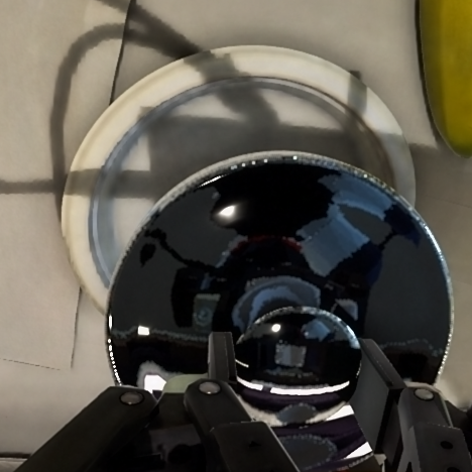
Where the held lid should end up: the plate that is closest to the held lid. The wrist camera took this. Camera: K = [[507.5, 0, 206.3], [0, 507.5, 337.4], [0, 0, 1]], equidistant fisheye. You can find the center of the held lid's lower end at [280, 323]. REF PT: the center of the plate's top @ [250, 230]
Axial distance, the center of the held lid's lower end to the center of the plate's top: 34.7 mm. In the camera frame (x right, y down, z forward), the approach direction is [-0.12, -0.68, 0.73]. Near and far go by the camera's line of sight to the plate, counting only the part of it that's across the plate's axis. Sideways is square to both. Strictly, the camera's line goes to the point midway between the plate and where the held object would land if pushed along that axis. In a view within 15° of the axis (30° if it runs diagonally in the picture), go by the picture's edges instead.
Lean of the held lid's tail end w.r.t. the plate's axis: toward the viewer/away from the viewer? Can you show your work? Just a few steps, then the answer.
Leading end at [280, 323]
30 mm back along its center line: [291, 355]
If it were straight, that would be at [299, 380]
The difference has a component of 21.2 px toward the viewer
At about 1.93 px/mm, that's 21.2 / 1.93 = 11.0 mm
Its tail end leans asin(11.0 / 30) = 22° that way, so its leading end points away from the viewer
=> Toward

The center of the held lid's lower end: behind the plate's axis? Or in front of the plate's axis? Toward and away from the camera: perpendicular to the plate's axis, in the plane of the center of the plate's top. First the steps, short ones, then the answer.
Leading end at [280, 323], plate at [250, 230]
Gap along the axis ≈ 34.7 mm
Pushed straight on, it lands at [261, 271]
Its miss has a component of 42.0 px away from the viewer
Scale that way ≈ 1.92 px/mm
Offset = 42.0 / 1.92 = 21.9 mm
=> Behind

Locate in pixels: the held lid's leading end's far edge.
[323, 451]

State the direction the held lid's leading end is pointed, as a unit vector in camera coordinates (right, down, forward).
[0.01, -0.39, 0.92]

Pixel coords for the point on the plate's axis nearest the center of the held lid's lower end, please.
[268, 280]
